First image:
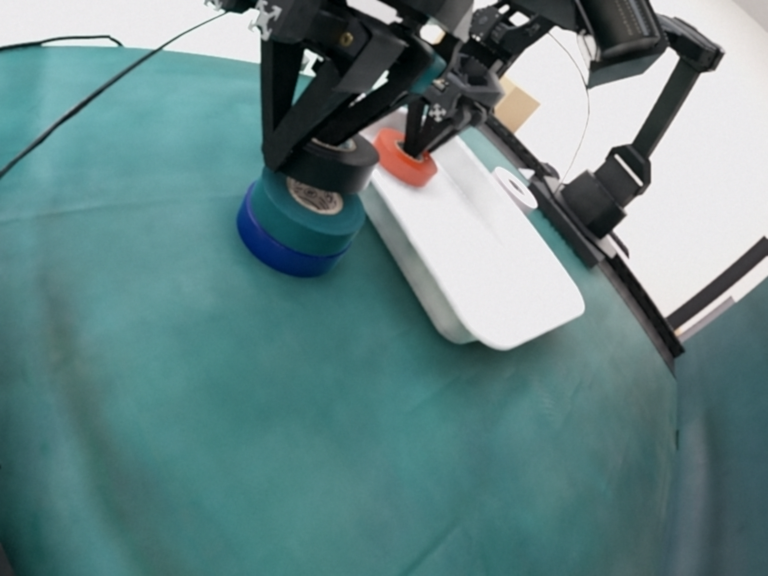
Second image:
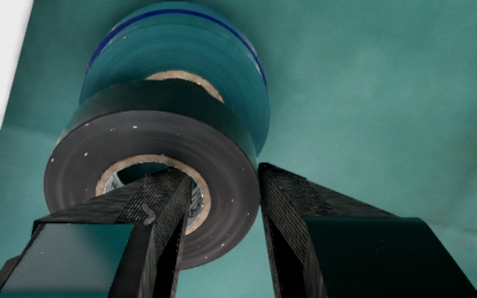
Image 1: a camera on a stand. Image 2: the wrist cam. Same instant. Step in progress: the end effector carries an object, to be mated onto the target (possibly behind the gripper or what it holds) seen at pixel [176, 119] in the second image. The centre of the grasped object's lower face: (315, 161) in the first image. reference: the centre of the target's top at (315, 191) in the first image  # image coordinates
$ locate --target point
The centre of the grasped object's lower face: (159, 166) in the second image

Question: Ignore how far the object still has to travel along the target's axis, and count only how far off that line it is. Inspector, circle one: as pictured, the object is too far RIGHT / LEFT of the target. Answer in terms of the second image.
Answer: Left

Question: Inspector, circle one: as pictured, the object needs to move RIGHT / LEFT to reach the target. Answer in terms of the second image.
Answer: Right

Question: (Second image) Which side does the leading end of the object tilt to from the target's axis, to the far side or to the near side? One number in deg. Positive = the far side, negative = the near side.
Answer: -8.8

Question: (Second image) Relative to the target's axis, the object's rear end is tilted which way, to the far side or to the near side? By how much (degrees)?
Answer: 8.8° to the far side

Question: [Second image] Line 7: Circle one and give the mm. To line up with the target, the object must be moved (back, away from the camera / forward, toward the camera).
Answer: Forward, toward the camera, 14.5 mm

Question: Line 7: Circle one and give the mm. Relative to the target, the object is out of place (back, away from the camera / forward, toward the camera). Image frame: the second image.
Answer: Back, away from the camera, 14.5 mm
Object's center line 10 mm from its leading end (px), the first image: (321, 147)
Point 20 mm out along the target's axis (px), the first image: (331, 166)
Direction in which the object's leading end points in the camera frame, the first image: [-0.44, 0.69, 0.57]
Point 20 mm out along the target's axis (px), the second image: (172, 142)
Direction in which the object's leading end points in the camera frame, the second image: [-0.04, -0.57, 0.82]
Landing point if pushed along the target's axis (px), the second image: (162, 152)
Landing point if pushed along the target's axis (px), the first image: (307, 175)
